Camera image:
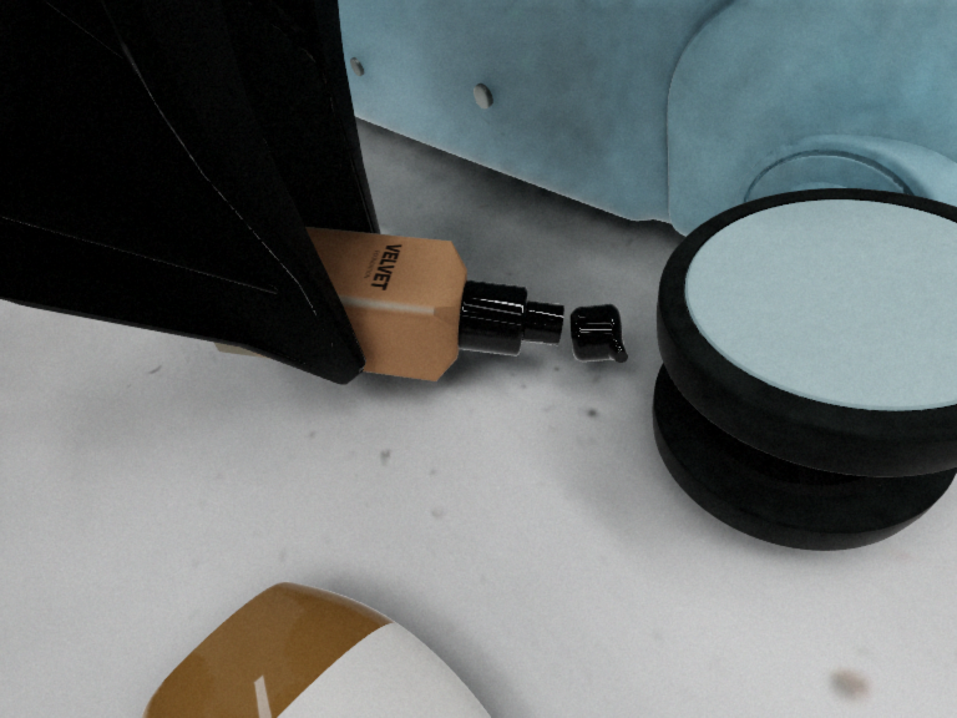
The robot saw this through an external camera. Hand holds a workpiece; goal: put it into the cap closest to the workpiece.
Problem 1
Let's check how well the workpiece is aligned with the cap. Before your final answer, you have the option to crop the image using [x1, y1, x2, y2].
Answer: [430, 230, 600, 400]
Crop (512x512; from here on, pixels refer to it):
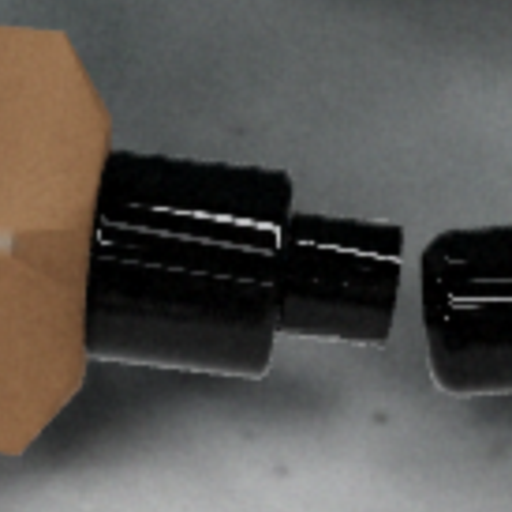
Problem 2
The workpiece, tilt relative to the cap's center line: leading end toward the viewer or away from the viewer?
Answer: away
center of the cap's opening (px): (426, 314)
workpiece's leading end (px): (391, 285)
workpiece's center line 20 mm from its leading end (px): (172, 259)
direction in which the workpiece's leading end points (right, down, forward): [0.99, 0.12, -0.04]
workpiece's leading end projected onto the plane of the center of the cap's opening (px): (424, 282)
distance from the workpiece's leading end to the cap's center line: 3 mm
